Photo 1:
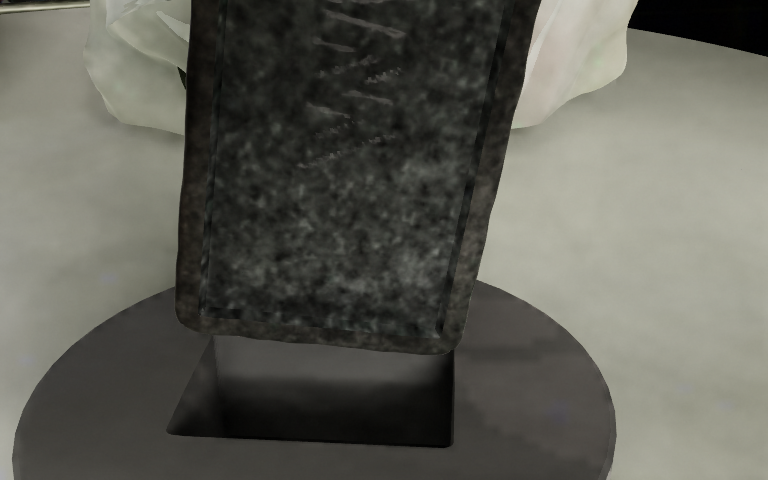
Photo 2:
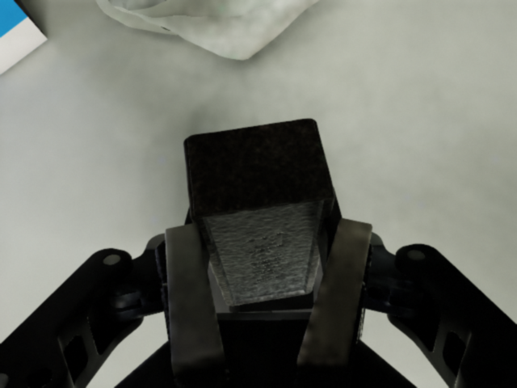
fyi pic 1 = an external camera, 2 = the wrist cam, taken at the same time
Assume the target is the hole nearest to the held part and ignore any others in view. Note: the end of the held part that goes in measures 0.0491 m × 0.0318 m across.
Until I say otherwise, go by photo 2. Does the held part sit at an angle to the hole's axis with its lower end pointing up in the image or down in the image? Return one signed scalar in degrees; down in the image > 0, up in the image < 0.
1

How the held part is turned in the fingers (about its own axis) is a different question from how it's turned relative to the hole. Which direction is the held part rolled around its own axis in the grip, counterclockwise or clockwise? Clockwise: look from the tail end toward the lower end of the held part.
Counterclockwise

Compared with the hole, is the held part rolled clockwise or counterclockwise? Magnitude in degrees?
Counterclockwise, 8°

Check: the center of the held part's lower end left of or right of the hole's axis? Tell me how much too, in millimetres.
Right, 0.4 mm
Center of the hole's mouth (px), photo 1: (320, 384)
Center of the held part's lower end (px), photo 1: (319, 302)
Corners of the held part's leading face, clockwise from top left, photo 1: (205, 250), (429, 274), (450, 361), (181, 337)
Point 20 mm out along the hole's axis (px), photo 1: (316, 294)
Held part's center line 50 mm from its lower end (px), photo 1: (356, 32)
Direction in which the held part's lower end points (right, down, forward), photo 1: [-0.15, 0.89, 0.43]
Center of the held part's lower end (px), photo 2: (265, 273)
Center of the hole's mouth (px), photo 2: (270, 282)
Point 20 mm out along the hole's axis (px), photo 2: (264, 273)
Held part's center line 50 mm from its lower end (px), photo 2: (262, 243)
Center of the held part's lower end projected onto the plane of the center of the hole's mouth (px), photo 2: (271, 282)
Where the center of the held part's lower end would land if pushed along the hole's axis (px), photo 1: (323, 384)

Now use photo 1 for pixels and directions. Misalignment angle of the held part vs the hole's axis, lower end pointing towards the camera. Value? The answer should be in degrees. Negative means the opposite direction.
-1
